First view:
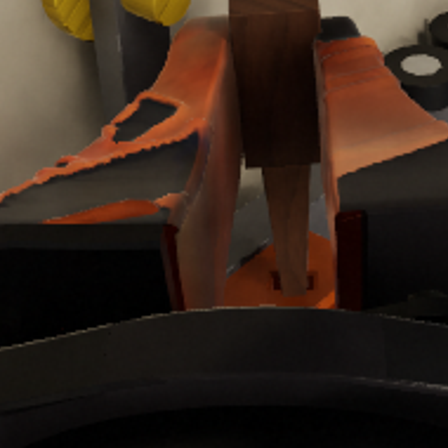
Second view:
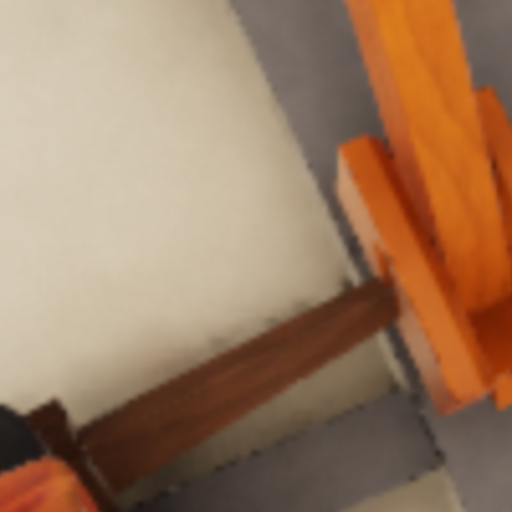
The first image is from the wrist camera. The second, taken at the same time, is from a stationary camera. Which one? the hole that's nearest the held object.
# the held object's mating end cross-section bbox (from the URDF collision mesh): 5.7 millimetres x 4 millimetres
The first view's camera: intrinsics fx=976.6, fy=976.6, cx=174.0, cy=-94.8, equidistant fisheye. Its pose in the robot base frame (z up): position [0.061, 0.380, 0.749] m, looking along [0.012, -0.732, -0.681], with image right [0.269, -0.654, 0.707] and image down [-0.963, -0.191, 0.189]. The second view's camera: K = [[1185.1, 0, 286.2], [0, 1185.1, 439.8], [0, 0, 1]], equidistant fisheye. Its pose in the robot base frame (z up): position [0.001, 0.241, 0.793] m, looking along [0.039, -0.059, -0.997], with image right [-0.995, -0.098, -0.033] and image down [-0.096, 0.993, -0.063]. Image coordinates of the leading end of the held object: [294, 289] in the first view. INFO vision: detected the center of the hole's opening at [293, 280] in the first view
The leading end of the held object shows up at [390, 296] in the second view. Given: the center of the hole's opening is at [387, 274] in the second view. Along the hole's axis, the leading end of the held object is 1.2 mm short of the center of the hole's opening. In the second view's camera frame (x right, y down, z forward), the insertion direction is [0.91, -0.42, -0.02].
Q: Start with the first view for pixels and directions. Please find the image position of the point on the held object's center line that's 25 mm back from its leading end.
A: [288, 204]
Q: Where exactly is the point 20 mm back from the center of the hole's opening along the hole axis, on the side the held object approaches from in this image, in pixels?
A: [288, 206]
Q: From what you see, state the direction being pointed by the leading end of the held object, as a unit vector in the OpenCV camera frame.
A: [0.12, 0.88, 0.45]
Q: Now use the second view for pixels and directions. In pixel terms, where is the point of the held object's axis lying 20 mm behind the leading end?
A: [243, 378]
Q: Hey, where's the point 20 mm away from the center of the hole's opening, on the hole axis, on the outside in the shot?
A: [237, 342]
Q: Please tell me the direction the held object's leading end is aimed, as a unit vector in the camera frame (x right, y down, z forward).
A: [0.87, -0.49, 0.06]
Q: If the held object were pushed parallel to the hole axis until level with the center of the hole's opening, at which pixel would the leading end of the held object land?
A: [399, 292]
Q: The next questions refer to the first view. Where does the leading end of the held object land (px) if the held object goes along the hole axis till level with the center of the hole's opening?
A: [294, 294]
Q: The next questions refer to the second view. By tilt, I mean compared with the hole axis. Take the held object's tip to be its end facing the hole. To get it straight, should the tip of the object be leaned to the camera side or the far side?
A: Lean it 5° to the camera side.
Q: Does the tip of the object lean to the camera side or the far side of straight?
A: It leans to the far side, by 5°.
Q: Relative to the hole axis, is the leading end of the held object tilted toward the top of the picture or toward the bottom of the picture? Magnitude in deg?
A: Up, 5 deg
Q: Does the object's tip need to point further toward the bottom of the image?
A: Yes
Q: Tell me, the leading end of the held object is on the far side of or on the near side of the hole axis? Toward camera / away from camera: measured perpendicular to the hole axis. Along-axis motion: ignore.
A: Near side
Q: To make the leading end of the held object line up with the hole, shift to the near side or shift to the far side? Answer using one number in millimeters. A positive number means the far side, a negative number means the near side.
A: 3.2
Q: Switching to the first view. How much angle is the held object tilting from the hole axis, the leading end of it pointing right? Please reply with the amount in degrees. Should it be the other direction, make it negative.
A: 0
